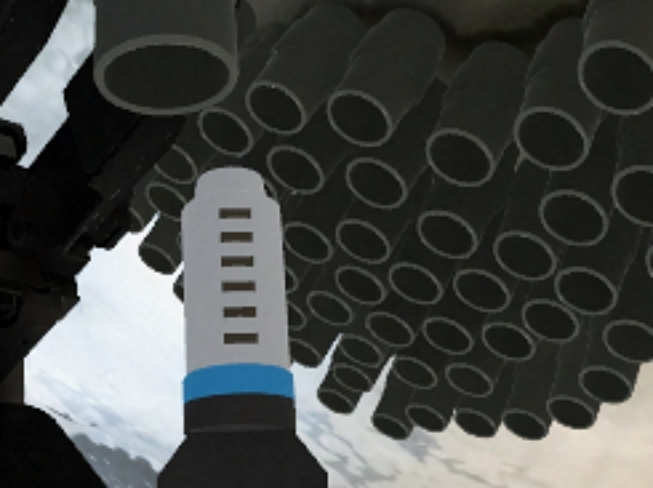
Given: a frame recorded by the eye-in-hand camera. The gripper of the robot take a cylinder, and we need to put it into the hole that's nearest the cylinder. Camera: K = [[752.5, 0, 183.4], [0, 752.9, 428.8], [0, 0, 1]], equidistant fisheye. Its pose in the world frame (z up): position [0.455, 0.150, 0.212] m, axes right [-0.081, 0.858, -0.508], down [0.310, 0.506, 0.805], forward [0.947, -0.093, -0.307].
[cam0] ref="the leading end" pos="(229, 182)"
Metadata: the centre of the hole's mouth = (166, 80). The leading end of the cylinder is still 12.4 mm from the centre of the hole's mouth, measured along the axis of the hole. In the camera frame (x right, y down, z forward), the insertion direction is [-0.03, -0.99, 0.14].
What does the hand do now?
Shift the cylinder 9 mm left and 10 mm towards the camera. Then slide it straight in.

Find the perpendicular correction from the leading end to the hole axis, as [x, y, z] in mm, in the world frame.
[-8.7, -7.4, 6.7]

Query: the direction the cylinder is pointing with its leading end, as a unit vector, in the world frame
[-0.16, -0.53, -0.83]

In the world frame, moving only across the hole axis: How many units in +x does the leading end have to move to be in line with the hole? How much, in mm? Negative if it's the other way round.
-9
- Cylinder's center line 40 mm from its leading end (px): (240, 447)
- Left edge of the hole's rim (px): (102, 85)
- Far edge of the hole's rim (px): (169, 113)
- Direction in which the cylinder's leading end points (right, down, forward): [-0.02, -0.99, 0.16]
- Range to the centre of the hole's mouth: 11.3 cm
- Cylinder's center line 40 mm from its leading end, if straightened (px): (242, 448)
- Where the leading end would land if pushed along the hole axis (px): (225, 113)
